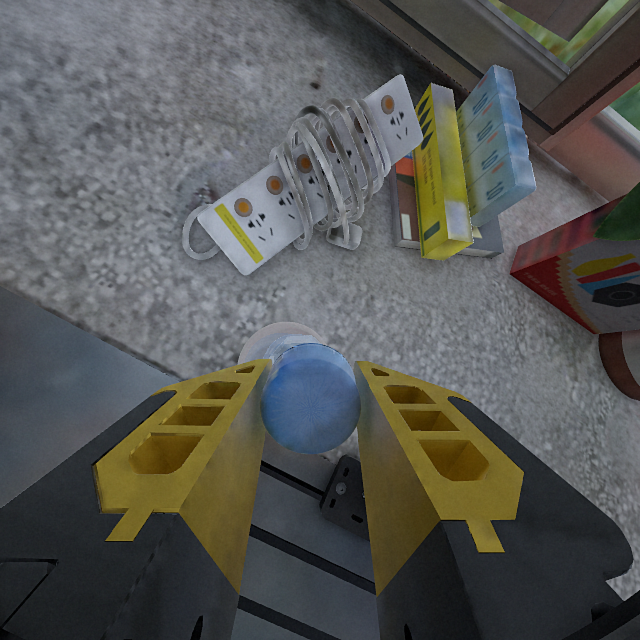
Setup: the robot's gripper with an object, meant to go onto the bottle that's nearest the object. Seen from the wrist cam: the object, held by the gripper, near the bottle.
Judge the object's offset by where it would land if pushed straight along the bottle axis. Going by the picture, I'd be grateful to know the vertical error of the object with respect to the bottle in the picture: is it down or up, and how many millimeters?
Down, 6.8 mm
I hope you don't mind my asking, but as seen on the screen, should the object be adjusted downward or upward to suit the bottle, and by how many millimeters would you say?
Upward, 6.8 mm
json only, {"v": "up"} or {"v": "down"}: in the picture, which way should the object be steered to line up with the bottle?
{"v": "up"}
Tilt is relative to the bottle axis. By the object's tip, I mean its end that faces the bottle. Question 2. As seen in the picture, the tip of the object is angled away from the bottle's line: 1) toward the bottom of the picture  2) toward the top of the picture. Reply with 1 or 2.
2
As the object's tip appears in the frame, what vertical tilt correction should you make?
Tip tilted down
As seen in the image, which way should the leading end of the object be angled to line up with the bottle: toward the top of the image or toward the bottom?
bottom
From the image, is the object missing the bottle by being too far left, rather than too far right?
No
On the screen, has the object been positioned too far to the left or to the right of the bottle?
It has been positioned too far to the right.
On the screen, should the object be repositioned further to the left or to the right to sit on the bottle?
It should be repositioned further to the left.
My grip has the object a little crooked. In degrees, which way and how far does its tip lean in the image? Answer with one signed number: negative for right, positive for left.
-12.1°
